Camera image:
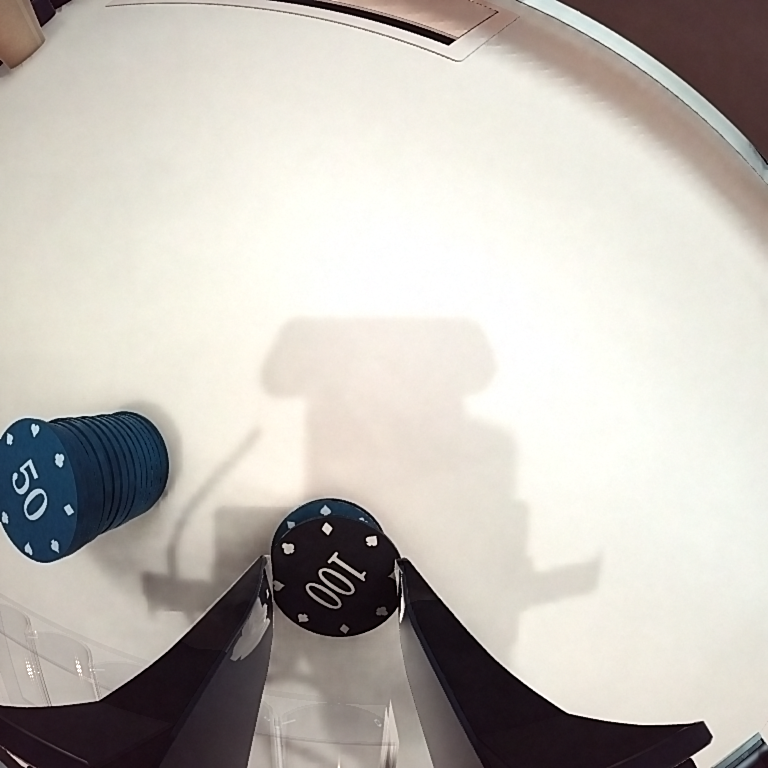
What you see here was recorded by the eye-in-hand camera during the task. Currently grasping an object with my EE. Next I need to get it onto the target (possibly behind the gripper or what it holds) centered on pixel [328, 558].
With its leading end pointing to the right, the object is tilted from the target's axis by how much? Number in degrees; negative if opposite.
-1.3
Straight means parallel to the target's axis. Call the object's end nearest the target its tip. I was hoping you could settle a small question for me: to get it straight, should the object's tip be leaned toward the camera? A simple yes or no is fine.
No
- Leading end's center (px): [336, 577]
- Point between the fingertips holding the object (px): [336, 574]
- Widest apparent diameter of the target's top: 118 px
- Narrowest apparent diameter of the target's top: 108 px
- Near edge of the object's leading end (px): [349, 516]
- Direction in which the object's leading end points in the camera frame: [-0.07, 0.05, 1.00]
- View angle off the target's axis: 17.4°
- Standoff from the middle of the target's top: 17.2 mm
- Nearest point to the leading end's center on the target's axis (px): [324, 575]
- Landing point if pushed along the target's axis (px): [339, 560]
